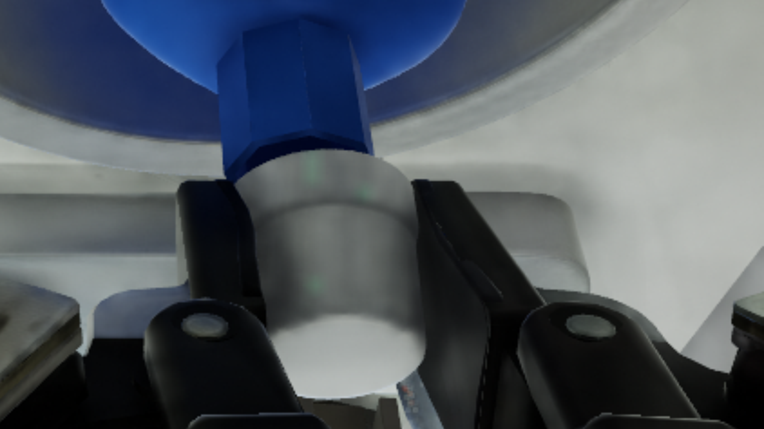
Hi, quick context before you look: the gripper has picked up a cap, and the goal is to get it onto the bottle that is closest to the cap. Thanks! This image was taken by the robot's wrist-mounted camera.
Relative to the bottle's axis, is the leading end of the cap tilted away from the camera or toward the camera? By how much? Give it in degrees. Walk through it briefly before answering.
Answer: Leading end at [317, 207]
20 mm back along its center line: [334, 339]
If it were straight, that would be at [335, 342]
The difference has a component of 2.9 px toward the camera
At about 3.83 px/mm, that's 2.9 / 3.83 = 0.8 mm
Its tail end leans asin(0.8 / 20) = 2° that way, so its leading end points away from the camera
Answer: Away, 2 degrees
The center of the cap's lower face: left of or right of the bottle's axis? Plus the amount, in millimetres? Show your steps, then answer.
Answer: Leading end at [317, 207], bottle at [300, 174]
Gap along the axis ≈ 2.7 mm
Pushed straight on, it lands at [315, 190]
Its miss has a component of 13.2 px right
Scale that way ≈ 7.61 px/mm
Offset = 13.2 / 7.61 = 1.7 mm
Answer: Right, 1.7 mm
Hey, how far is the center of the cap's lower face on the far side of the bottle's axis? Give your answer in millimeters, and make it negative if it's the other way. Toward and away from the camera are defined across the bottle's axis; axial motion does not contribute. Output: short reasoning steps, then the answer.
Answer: Leading end at [317, 207], bottle at [300, 174]
Gap along the axis ≈ 2.7 mm
Pushed straight on, it lands at [315, 190]
Its miss has a component of 16.7 px away from the camera
Scale that way ≈ 4.25 px/mm
Offset = 16.7 / 4.25 = 3.9 mm
Answer: 3.9
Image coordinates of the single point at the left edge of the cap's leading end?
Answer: [222, 217]
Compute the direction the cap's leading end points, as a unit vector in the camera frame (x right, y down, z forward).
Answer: [0.02, -0.76, 0.65]
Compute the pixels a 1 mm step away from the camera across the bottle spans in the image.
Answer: 4.3
